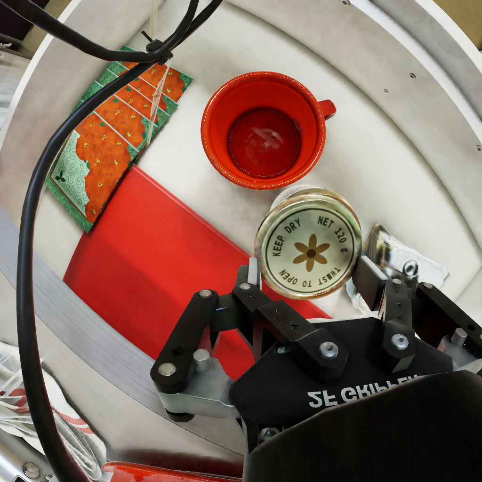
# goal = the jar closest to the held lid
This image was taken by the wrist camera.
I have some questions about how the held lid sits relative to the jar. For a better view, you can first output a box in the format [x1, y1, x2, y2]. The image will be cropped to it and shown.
[170, 120, 370, 320]
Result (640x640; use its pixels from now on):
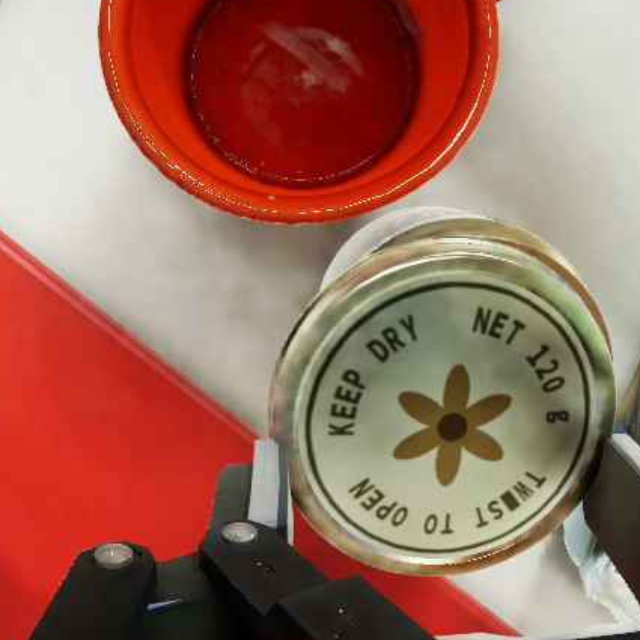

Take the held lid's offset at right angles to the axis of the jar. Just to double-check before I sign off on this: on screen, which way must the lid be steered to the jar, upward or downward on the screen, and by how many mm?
Upward, 2 mm

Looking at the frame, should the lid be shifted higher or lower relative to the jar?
Higher

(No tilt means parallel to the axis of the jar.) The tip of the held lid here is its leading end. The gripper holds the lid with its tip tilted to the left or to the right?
The tip is tilted to the left.

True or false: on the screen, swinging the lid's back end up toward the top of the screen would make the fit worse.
False

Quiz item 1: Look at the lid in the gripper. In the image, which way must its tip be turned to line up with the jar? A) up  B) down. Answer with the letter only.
B

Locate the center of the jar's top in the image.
(479,384)

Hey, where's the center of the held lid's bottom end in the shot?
(444,411)

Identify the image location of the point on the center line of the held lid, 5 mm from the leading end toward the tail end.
(449,421)

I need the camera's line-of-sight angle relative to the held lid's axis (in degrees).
25

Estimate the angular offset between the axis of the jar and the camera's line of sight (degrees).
19

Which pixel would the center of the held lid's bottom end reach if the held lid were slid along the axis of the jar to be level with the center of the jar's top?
(432,390)

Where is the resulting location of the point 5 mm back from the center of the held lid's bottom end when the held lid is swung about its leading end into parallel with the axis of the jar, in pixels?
(448,419)
